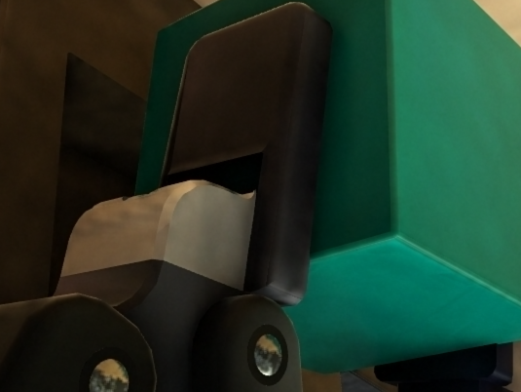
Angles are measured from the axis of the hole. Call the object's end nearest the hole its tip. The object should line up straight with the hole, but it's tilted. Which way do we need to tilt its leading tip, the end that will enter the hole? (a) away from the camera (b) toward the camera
b

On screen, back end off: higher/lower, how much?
Lower, 3°

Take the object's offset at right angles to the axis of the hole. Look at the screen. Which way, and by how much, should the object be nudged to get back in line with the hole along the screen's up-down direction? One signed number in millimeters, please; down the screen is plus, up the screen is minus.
-1.1 mm

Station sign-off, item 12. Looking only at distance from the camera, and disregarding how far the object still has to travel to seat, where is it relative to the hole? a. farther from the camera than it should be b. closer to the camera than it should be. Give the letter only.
a

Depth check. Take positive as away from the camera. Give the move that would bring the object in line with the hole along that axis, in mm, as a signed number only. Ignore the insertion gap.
-2.4
